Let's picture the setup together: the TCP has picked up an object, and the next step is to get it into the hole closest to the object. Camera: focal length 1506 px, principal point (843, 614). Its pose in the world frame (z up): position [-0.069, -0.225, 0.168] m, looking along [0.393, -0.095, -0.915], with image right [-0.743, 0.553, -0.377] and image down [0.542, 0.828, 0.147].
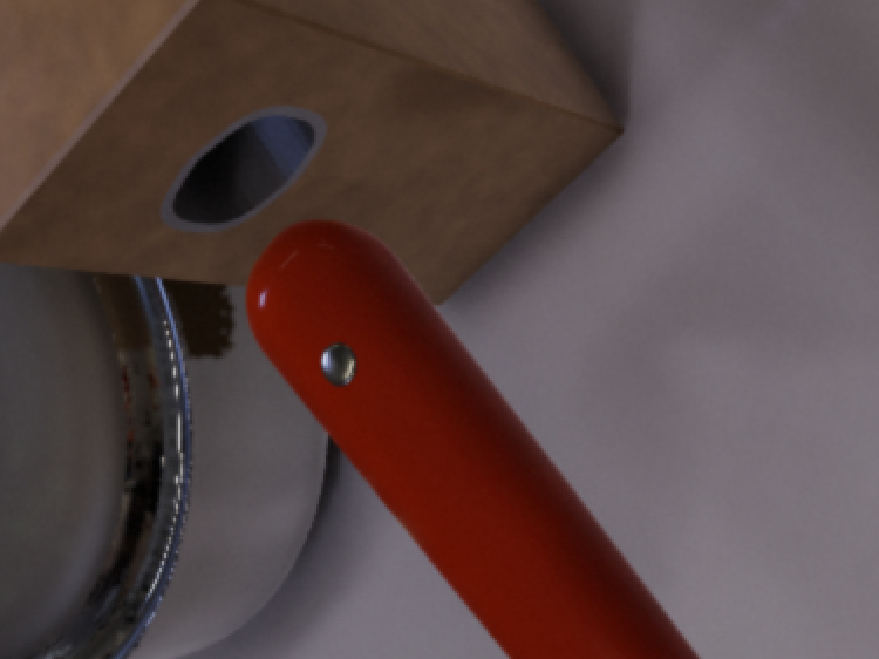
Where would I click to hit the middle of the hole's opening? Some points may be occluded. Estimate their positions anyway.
(244, 171)

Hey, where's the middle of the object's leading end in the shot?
(281, 243)

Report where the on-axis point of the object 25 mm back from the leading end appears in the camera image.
(414, 411)

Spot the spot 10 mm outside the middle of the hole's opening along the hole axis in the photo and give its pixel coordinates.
(288, 239)

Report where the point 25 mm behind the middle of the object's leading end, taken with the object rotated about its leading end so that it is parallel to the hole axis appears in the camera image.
(399, 426)

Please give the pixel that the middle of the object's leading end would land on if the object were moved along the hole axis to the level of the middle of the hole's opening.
(216, 141)

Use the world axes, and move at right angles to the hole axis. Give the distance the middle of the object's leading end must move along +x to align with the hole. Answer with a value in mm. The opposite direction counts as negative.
4

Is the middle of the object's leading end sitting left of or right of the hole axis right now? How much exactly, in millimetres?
1 mm left

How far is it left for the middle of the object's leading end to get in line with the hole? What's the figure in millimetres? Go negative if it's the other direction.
-1

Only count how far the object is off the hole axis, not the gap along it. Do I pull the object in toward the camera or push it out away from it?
Push it out away from the camera, 8 mm.

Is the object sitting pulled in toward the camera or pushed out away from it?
Pulled in toward the camera, 8 mm.

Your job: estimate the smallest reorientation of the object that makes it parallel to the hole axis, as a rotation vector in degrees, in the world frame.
[0, 0, -6]

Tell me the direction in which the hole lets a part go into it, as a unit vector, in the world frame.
[0.00, -1.00, 0.00]

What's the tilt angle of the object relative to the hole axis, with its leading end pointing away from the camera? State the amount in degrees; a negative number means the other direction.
3

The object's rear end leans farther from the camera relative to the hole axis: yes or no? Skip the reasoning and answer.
no
